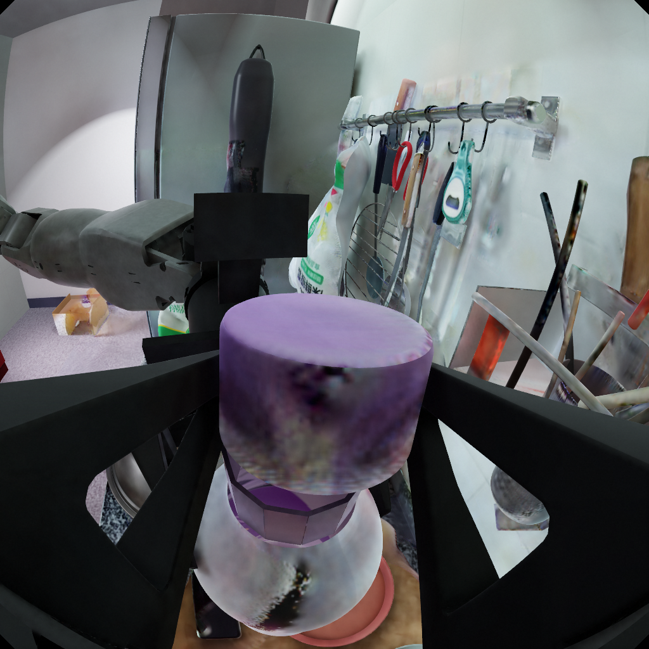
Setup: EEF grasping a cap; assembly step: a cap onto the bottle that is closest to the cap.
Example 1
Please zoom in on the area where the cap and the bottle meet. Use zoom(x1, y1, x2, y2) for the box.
zoom(100, 230, 460, 590)
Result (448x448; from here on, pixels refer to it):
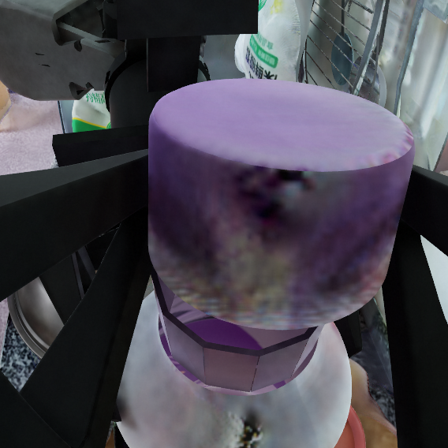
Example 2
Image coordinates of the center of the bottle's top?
(245, 271)
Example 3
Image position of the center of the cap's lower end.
(269, 239)
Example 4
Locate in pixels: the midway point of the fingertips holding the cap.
(273, 181)
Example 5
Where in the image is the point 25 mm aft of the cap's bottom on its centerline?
(283, 125)
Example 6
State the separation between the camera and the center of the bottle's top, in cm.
8.9 cm
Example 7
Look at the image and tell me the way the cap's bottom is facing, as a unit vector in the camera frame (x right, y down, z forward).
[-0.11, 0.94, 0.32]
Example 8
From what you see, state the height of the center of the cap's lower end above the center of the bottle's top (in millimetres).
12.3 mm
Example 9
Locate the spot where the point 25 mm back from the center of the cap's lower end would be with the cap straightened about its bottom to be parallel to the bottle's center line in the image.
(286, 140)
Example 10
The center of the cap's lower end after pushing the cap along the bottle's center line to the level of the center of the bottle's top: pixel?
(263, 273)
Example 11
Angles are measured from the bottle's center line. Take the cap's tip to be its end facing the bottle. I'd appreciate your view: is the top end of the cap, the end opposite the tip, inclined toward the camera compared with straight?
No
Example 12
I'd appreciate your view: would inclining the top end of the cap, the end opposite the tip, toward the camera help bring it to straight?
Yes
